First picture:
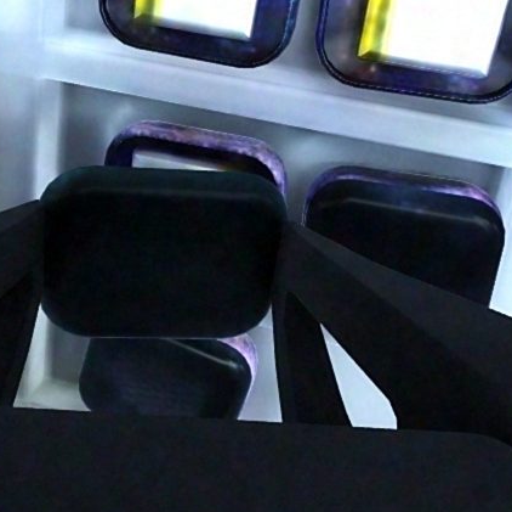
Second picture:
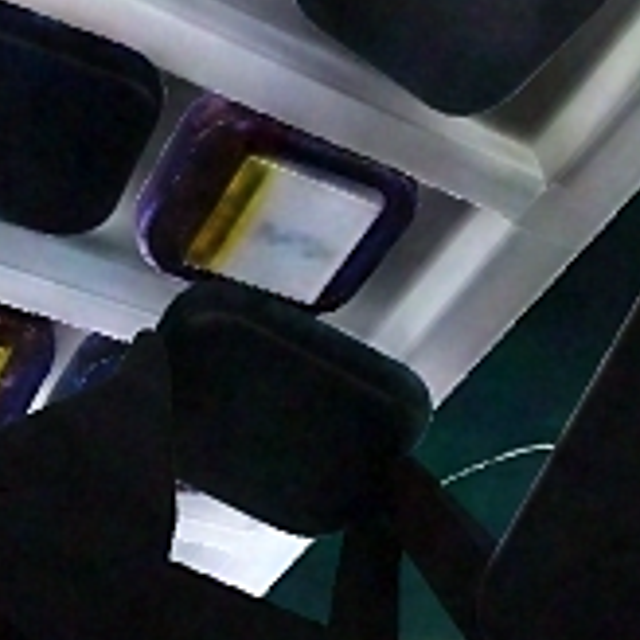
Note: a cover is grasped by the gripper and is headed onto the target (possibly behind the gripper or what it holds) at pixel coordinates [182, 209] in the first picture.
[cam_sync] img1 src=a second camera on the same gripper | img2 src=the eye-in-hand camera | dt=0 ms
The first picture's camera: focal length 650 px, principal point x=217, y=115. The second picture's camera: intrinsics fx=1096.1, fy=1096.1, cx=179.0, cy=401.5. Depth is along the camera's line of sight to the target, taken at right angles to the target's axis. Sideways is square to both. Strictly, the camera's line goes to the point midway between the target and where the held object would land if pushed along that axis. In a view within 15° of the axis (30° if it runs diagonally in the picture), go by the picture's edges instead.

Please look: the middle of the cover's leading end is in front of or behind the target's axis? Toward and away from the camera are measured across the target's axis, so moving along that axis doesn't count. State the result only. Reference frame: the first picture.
in front
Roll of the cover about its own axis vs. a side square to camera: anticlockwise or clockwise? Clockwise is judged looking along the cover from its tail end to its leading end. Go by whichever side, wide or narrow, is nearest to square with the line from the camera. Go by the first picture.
clockwise
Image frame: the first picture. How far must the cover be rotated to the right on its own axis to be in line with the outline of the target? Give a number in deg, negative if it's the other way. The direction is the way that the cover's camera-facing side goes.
+0.4
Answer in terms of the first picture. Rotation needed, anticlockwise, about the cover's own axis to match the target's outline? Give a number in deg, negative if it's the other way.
-0.4
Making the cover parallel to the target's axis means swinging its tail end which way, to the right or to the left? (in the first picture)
left
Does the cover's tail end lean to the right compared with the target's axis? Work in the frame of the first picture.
yes
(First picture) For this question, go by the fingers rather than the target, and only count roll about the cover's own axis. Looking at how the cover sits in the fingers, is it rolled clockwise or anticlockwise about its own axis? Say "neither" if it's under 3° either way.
neither
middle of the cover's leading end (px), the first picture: x=162, y=255
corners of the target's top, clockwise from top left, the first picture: x=131, y=149, x=246, y=171, x=232, y=268, x=123, y=245
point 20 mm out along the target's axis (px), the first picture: x=160, y=247
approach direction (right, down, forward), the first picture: [0.20, -0.28, 0.94]
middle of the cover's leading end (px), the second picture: x=268, y=414
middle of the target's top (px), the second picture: x=283, y=235
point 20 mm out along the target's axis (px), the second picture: x=302, y=309
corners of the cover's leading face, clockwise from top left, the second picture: x=195, y=255, x=458, y=390, x=331, y=551, x=92, y=437
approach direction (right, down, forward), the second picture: [-0.10, -0.73, 0.68]
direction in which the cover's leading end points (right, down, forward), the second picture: [0.13, -0.54, 0.83]
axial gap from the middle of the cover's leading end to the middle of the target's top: 38.3 mm
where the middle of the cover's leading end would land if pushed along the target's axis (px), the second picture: x=237, y=263
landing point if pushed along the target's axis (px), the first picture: x=204, y=181
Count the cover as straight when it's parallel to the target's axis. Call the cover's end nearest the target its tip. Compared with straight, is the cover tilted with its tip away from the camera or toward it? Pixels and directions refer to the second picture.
It's tilted with its tip away from the camera.
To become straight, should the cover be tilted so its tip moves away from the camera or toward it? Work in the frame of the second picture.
It should be tilted so its tip moves toward the camera.
